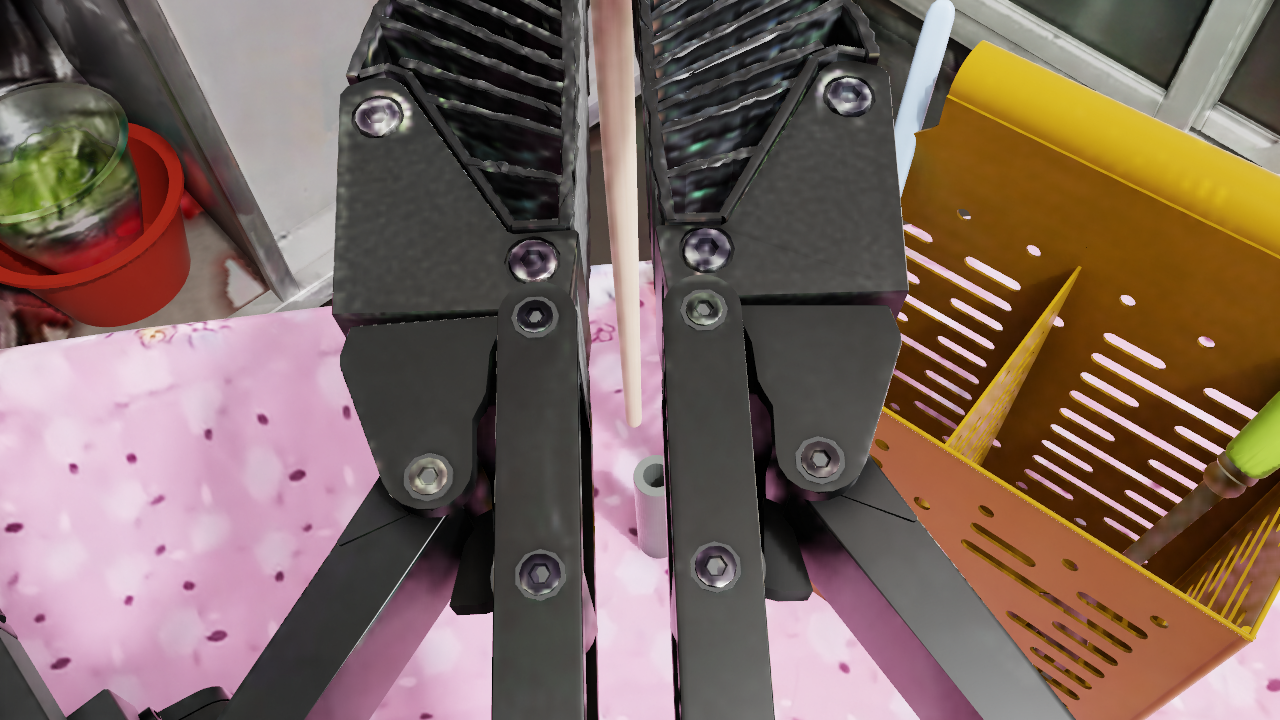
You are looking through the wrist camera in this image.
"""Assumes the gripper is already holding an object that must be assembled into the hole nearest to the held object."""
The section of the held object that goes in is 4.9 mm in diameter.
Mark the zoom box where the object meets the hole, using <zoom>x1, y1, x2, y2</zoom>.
<zoom>550, 340, 760, 550</zoom>
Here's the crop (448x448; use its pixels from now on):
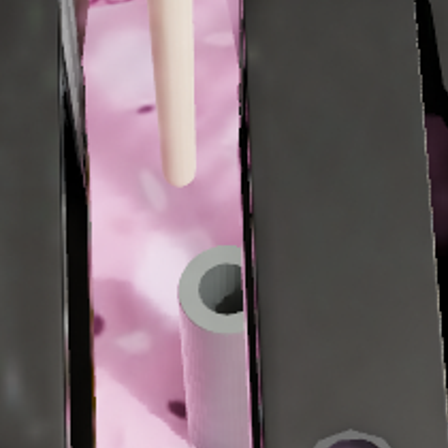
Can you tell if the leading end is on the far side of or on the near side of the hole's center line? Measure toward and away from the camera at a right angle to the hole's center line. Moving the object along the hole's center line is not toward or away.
near side
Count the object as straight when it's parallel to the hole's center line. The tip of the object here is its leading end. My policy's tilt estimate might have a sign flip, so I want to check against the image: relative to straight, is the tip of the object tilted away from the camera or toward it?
The tip is tilted away from the camera.
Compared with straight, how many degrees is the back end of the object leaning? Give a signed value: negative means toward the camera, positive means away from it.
-6°
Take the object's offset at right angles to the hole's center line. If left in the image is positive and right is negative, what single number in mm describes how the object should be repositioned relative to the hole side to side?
-6.0 mm
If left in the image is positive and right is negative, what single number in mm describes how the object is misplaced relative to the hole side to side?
+6.0 mm
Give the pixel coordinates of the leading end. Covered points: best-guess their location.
(179, 174)
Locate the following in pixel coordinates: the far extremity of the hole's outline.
(225, 263)
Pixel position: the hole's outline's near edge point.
(228, 314)
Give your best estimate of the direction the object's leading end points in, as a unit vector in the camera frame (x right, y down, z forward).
[0.02, 0.45, 0.89]
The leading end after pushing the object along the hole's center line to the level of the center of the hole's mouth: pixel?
(188, 303)
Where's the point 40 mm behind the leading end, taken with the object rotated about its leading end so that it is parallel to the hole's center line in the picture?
(167, 11)
